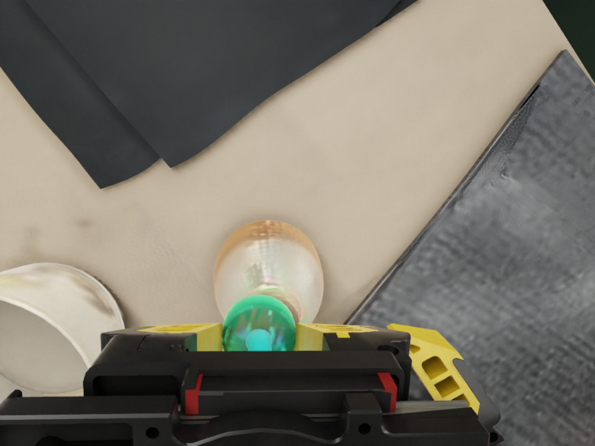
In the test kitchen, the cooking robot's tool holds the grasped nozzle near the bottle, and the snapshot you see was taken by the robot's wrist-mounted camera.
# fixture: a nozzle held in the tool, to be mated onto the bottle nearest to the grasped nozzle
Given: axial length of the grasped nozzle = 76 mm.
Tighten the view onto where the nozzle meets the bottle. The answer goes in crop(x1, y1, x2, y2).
crop(160, 230, 320, 390)
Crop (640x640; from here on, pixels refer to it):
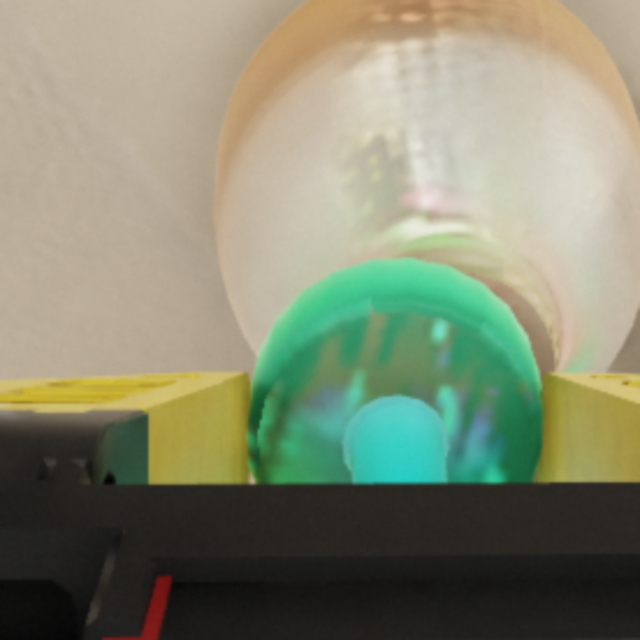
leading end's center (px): [395, 392]
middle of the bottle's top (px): [453, 369]
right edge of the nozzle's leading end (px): [539, 376]
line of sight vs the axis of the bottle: 24°
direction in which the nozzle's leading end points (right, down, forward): [-0.09, -0.19, 0.98]
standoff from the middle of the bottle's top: 10.7 mm
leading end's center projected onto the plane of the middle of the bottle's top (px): [393, 353]

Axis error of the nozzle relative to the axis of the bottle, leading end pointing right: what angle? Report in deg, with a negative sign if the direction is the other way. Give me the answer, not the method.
1

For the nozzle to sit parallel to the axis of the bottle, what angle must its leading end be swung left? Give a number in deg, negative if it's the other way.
1
